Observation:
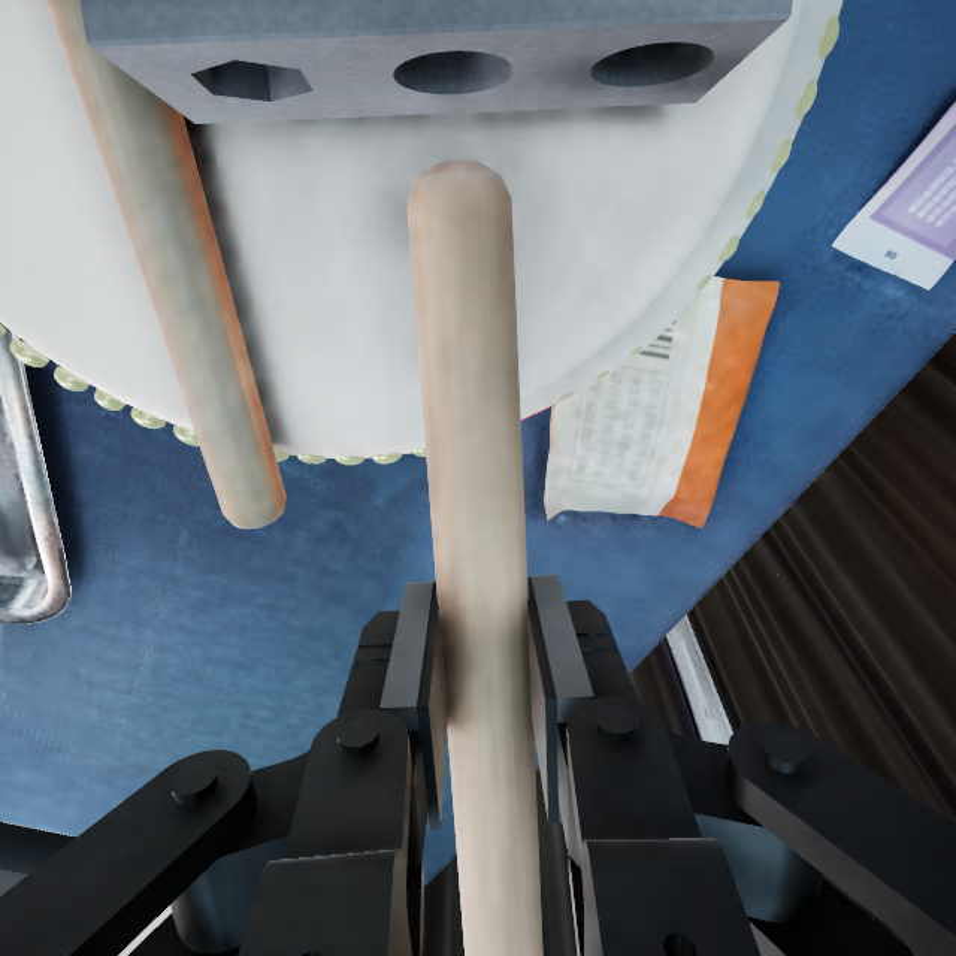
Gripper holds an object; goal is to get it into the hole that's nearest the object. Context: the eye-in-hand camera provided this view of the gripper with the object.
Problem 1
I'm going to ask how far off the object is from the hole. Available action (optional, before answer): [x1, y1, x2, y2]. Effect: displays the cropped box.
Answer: [180, 0, 740, 560]
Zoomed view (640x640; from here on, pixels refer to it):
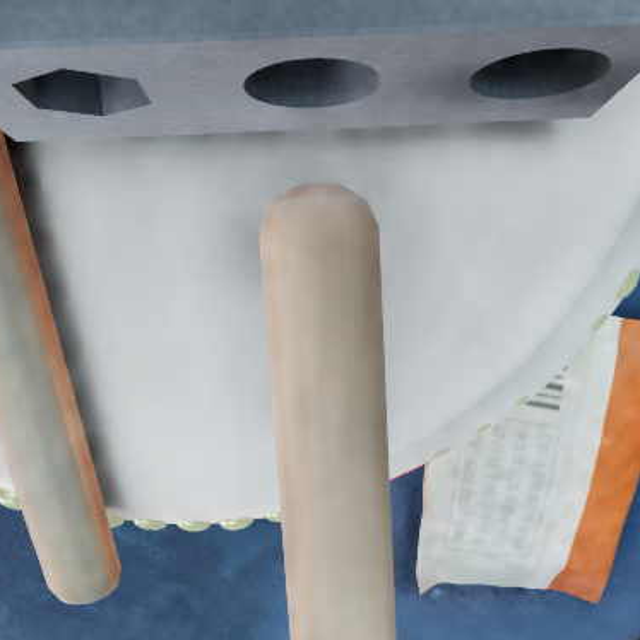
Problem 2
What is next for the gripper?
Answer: Shift the object 1.7 mm to the far side. Then guide it straight in.
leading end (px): (316, 190)
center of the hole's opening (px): (312, 85)
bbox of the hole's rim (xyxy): [243, 58, 381, 107]
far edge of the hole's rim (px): (313, 107)
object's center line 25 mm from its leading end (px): (328, 387)
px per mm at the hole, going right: 7.9
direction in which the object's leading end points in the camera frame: [-0.06, -0.97, -0.24]
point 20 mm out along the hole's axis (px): (320, 251)
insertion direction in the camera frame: [-0.05, -0.97, -0.24]
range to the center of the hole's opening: 11.3 cm
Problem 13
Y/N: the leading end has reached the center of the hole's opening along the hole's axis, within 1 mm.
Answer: no
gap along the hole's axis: 12.8 mm
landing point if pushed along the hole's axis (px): (311, 80)
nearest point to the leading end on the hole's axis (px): (318, 193)
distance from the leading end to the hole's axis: 1.8 mm
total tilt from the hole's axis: 0.6 degrees
